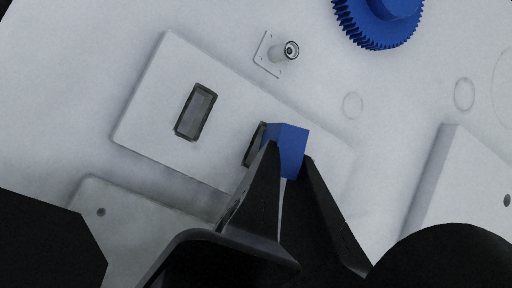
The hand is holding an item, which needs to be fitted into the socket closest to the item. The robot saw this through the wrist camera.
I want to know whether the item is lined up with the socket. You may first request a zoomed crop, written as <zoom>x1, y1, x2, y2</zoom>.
<zoom>220, 100, 320, 200</zoom>
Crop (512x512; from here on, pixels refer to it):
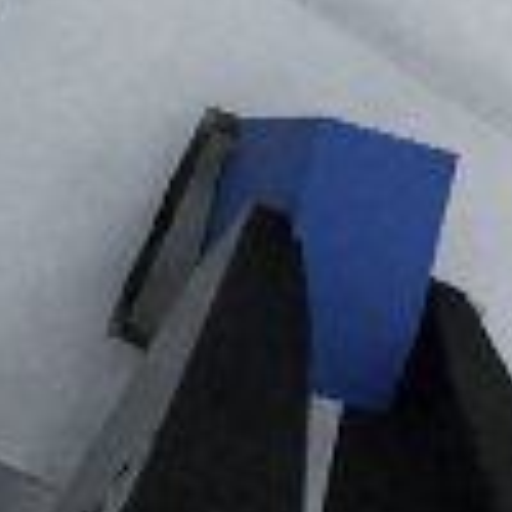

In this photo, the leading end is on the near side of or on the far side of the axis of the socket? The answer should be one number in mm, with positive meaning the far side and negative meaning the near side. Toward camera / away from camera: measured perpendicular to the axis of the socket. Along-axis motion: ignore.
0.2

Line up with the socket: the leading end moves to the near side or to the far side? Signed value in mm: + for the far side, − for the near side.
-0.2

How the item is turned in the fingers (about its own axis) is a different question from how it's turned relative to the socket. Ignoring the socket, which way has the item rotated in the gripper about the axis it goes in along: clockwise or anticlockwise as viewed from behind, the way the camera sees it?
anticlockwise

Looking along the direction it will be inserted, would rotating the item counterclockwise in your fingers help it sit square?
No

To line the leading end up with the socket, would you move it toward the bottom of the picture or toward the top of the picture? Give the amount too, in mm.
Down, 0.3 mm

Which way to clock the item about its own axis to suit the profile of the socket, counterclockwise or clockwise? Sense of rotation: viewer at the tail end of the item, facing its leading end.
Clockwise

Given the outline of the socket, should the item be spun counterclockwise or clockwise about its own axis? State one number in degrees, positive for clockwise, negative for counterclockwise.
12

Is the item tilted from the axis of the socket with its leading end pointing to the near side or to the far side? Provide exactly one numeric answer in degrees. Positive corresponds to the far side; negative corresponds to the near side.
11

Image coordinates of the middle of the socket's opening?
(220, 250)

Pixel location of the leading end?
(243, 251)

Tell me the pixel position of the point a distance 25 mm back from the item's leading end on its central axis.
(354, 265)

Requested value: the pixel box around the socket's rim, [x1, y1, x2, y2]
[129, 127, 299, 360]

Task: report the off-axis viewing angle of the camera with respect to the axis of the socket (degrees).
31°

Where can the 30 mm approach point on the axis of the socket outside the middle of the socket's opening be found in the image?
(416, 280)

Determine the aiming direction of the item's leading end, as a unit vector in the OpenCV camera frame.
[-0.32, -0.03, 0.95]

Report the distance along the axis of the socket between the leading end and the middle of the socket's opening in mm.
3.6 mm

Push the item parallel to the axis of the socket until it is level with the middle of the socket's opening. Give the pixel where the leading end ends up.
(222, 247)

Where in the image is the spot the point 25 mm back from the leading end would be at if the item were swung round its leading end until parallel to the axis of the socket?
(407, 276)

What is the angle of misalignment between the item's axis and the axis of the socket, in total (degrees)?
11°
